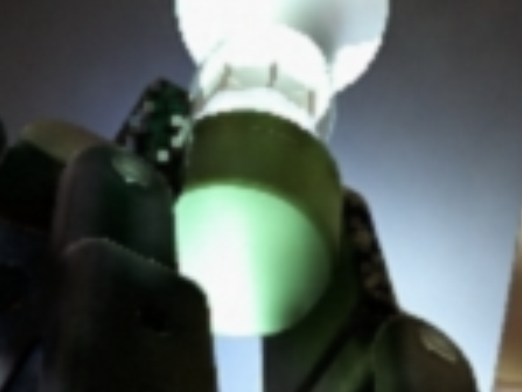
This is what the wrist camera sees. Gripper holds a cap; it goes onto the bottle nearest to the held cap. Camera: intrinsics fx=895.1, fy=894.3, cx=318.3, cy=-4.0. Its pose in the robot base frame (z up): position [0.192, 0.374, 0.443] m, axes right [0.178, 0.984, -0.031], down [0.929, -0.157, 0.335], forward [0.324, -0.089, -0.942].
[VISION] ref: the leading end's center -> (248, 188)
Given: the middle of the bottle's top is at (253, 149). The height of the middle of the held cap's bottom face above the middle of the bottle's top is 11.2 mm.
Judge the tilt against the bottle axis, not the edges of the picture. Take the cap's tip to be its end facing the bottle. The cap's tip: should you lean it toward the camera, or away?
away

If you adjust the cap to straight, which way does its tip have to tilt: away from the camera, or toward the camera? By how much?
Away from the camera, 5 degrees

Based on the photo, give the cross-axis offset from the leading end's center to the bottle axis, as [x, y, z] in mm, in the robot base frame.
[-0.3, -0.5, 0.0]

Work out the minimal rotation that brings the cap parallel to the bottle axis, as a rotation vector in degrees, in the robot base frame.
[-2, -5, 0]

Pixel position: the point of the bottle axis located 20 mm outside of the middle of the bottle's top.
(238, 221)

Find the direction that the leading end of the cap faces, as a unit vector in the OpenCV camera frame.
[0.05, -0.42, 0.91]

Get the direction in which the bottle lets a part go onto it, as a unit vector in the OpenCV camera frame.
[0.03, -0.33, 0.94]

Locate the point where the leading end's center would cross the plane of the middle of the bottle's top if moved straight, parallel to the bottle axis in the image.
(256, 150)
